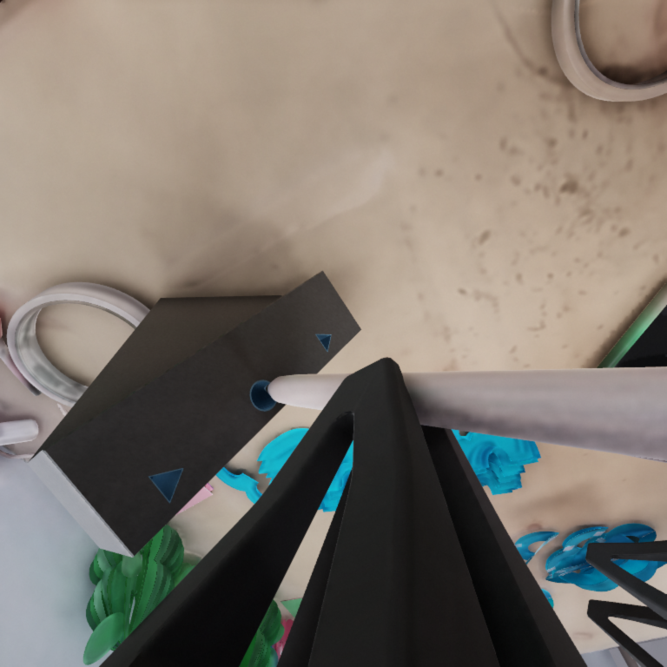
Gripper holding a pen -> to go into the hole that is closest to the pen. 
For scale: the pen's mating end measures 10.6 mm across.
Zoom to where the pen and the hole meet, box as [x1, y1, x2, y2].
[220, 320, 330, 430]
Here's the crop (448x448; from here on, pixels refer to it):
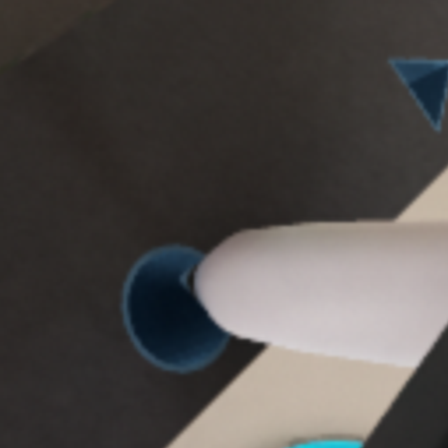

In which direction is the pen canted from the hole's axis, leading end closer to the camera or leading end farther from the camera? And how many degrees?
15 degrees farther

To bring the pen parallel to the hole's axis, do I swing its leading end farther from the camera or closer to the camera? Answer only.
closer

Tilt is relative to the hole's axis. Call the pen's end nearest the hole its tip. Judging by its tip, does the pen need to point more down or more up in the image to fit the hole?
down

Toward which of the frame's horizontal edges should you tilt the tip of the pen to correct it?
Toward the bottom edge

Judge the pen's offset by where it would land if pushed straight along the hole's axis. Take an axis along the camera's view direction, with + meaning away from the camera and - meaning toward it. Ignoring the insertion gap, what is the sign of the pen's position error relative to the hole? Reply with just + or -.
+

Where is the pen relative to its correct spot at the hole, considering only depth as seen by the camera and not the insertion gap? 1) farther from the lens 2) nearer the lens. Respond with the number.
1
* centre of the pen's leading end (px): [185, 278]
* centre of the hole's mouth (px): [179, 307]
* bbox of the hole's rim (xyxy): [127, 250, 229, 366]
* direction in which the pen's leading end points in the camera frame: [-0.52, 0.10, 0.85]
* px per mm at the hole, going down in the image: 10.0
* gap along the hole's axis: 1.8 mm
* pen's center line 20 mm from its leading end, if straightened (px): [303, 229]
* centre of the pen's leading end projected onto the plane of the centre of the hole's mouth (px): [176, 282]
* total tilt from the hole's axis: 18 degrees
